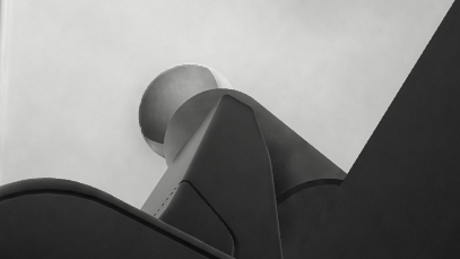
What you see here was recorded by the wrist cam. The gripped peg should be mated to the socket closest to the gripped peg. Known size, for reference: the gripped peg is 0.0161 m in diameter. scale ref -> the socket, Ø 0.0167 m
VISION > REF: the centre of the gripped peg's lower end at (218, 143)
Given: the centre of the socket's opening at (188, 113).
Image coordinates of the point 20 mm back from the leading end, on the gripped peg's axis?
(254, 180)
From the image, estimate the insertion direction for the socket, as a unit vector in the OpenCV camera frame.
[-0.21, -0.15, 0.97]
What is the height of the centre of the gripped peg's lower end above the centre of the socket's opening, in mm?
33
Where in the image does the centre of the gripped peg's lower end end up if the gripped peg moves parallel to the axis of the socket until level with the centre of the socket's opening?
(174, 100)
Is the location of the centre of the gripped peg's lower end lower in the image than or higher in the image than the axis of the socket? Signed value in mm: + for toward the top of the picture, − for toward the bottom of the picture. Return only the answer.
2
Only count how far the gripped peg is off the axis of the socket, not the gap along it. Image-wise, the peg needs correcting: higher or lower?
Lower
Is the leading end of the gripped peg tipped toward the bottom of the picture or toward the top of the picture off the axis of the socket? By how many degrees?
1° up
